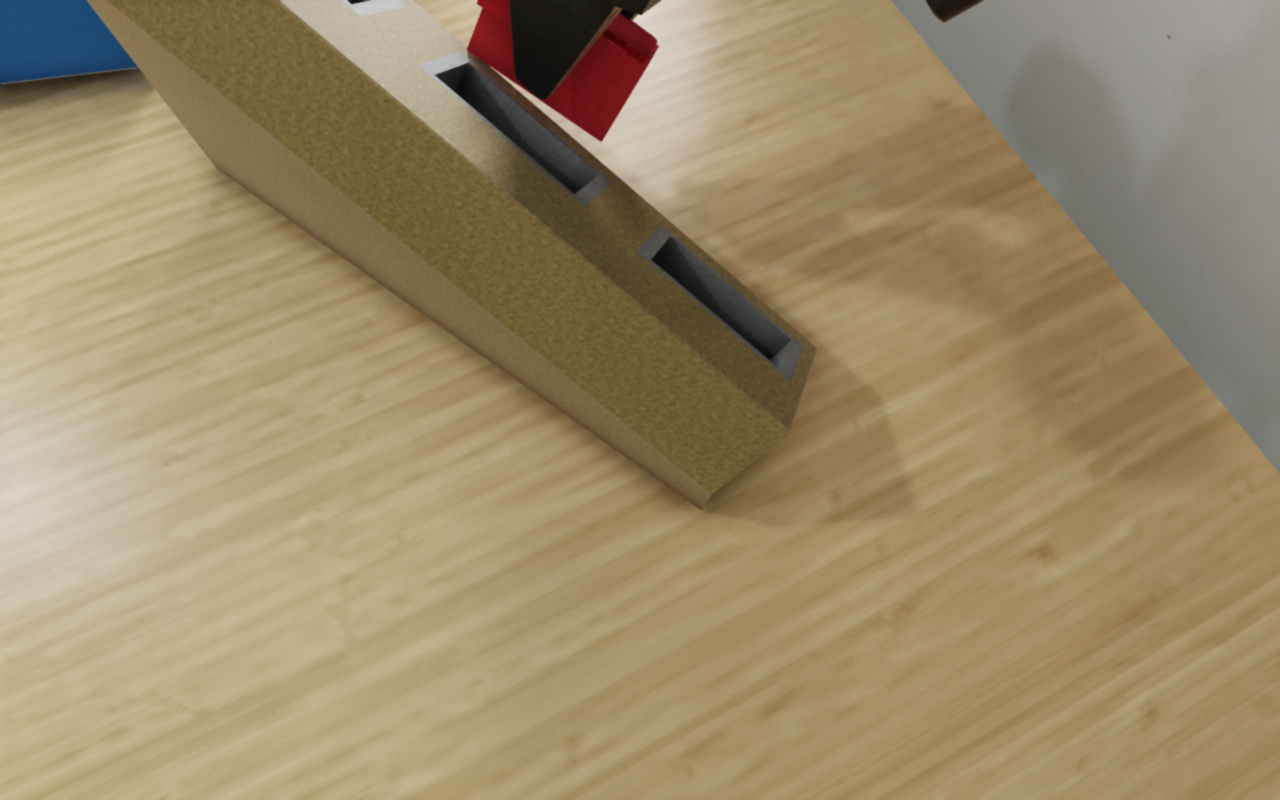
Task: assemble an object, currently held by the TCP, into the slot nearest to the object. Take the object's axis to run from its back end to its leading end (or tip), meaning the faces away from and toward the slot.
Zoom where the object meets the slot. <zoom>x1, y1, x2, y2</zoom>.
<zoom>350, 0, 660, 310</zoom>
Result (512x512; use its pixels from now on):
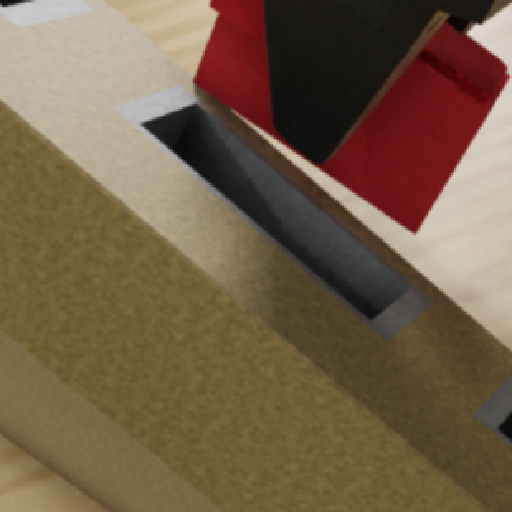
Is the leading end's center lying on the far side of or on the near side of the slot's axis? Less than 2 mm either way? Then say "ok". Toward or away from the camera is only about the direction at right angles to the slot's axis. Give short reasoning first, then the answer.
Leading end at [320, 142], slot at [281, 209]
Gap along the axis ≈ 1.7 mm
Pushed straight in, it lands at [316, 149]
Its miss has a component of 69.8 px to the far side
Scale that way ≈ 2.57 px/mm
Offset = 69.8 / 2.57 = 27.2 mm
Answer: Far side
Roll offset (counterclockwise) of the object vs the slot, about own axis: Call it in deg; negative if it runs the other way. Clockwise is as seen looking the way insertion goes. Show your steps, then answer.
Across its leading end, its midline runs from [209, 65] to [426, 215]
Matched to the slot, that would run from [221, 56] to [418, 225]
So it's rolled about 11° counterclockwise
Answer: 11
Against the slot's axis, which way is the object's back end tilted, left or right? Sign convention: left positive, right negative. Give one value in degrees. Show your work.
Leading end at [320, 142]
10 mm back along its center line: [341, 98]
If it were straight, that would be at [345, 97]
The difference has a component of 2.3 px left
At about 5.71 px/mm, that's 2.3 / 5.71 = 0.4 mm
Its back end leans asin(0.4 / 10) = 2° that way, so its leading end points right
Answer: 2
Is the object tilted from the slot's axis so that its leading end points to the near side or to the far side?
Far side
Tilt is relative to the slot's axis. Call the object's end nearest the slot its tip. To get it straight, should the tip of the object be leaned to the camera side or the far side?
Lean it 7° to the camera side.
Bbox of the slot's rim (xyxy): [139, 103, 411, 320]
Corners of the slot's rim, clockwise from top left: [139, 123], [195, 103], [411, 288], [370, 320]
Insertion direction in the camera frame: [-0.54, 0.55, 0.64]
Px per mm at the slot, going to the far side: 2.8
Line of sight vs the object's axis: 58°
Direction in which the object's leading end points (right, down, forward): [-0.49, 0.48, 0.73]
